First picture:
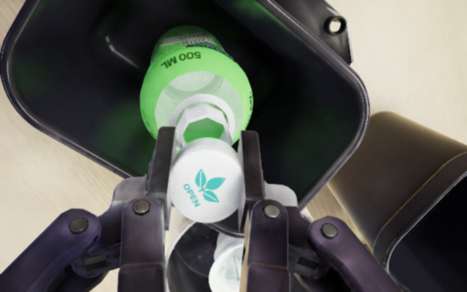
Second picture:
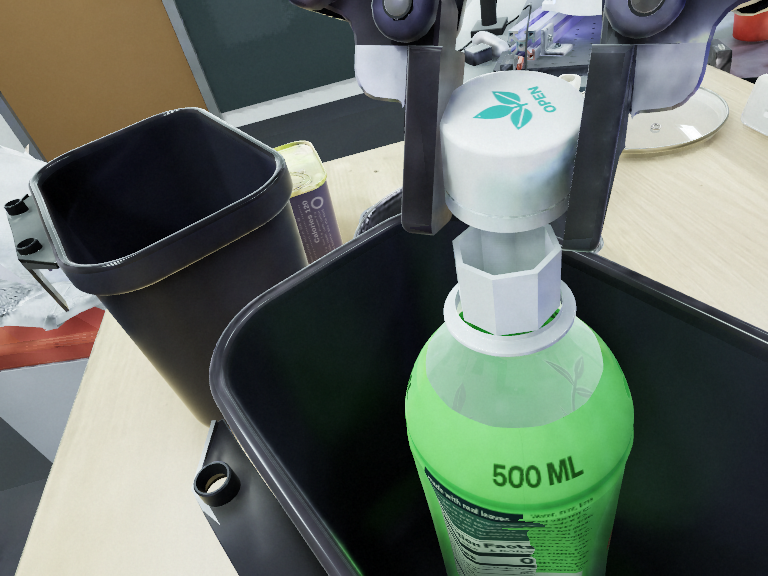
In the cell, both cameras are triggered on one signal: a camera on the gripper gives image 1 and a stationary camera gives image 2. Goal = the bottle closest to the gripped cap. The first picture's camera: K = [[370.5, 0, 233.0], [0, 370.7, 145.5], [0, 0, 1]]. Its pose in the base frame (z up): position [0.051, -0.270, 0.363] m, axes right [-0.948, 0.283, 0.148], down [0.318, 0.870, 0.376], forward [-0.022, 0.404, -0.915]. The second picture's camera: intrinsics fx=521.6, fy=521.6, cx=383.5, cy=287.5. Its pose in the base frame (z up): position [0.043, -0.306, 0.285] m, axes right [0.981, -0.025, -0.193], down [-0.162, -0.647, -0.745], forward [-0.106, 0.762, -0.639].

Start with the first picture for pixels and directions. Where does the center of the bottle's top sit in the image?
(205, 140)

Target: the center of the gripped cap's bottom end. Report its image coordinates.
(207, 171)

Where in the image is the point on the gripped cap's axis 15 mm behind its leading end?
(207, 182)

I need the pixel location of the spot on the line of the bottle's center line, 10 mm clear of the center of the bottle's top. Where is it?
(207, 149)

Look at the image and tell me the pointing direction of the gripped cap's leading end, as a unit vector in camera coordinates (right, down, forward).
[-0.07, -0.23, 0.97]

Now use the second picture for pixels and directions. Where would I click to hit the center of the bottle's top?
(504, 244)

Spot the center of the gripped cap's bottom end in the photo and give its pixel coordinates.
(508, 187)

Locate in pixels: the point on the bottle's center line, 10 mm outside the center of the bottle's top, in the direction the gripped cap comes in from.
(502, 207)

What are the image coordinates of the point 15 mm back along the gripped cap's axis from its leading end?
(509, 132)

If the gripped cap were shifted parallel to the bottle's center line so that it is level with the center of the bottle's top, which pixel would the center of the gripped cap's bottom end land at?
(509, 218)

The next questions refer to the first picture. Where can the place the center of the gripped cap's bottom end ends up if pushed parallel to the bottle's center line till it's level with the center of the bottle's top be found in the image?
(205, 162)

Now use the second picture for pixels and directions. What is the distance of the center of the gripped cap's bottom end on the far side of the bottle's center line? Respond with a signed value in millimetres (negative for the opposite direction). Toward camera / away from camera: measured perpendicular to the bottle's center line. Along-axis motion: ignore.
10.5

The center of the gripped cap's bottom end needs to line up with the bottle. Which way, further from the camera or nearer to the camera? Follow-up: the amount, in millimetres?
Nearer, 10.5 mm

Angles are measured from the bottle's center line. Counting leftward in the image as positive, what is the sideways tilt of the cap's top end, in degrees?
-3°

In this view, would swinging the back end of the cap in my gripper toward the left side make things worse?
No

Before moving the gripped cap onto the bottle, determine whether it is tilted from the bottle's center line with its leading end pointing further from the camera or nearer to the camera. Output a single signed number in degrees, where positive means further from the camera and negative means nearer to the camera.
10

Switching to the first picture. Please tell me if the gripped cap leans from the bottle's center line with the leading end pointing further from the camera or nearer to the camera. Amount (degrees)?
Further, 10°

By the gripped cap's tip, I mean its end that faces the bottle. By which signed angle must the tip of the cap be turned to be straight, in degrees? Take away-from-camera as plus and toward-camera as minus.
-10°

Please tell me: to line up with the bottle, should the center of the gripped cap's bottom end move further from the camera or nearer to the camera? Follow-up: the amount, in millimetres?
Nearer, 10.5 mm

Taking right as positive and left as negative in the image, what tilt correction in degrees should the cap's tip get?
-3°
